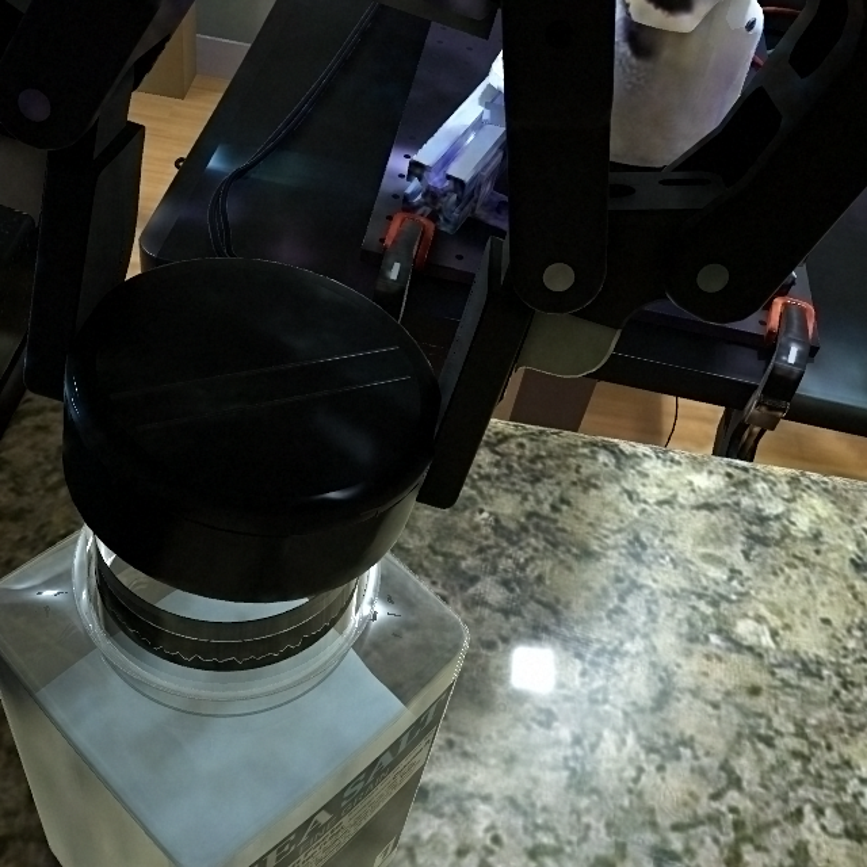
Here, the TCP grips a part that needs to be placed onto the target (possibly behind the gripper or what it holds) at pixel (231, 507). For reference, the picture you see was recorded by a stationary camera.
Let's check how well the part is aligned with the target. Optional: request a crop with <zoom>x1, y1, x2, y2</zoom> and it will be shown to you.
<zoom>50, 130, 540, 620</zoom>
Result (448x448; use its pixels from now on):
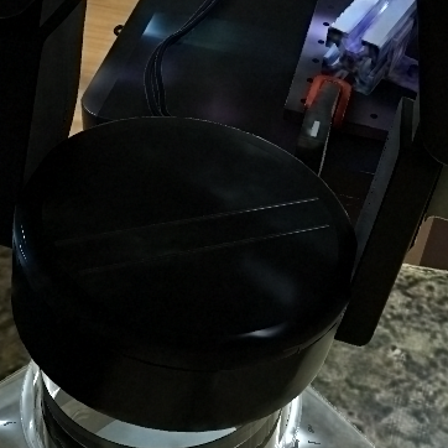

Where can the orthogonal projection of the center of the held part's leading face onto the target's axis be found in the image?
(166, 283)

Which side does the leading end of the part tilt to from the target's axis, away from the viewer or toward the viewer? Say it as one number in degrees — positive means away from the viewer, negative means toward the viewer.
-1

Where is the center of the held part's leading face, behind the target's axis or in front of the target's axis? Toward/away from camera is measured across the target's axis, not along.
In front

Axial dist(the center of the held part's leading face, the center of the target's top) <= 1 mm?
No

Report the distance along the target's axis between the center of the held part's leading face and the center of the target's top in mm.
17 mm

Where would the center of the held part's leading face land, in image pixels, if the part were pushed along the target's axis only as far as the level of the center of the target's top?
(176, 361)

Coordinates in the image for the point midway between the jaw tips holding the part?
(184, 279)

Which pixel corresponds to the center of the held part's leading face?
(178, 300)

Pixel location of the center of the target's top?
(165, 344)

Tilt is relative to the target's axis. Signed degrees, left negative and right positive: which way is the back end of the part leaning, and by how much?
+7°

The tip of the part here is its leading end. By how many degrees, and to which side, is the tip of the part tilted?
7° to the left

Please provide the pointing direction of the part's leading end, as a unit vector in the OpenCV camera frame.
[-0.27, 0.67, 0.69]
